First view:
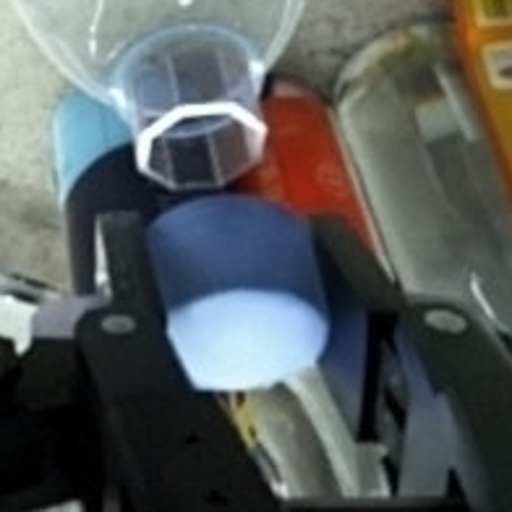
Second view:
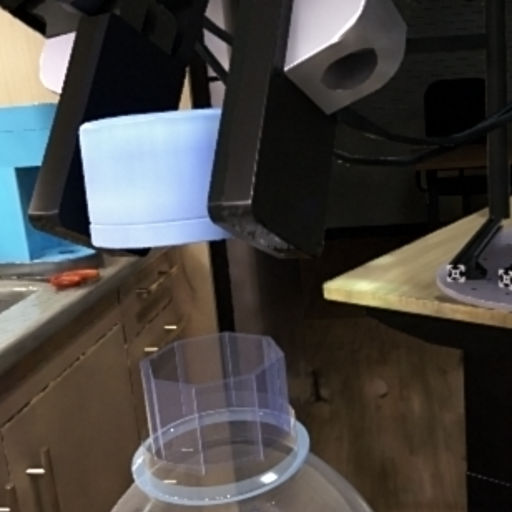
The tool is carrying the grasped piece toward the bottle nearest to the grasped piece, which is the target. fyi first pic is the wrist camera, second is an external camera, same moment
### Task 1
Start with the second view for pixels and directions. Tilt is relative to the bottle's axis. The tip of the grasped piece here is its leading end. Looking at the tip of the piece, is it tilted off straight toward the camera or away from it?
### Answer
Toward
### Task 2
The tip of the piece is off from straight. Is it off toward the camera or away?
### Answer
toward
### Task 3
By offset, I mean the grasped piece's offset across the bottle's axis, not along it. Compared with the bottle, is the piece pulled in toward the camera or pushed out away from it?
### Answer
Pulled in
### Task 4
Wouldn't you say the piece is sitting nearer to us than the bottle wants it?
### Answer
Yes
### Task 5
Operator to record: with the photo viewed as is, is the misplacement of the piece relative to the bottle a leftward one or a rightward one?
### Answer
Leftward
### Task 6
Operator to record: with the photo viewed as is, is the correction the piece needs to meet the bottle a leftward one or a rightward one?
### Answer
Rightward
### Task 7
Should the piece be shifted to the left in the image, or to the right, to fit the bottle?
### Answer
It should be shifted to the right.
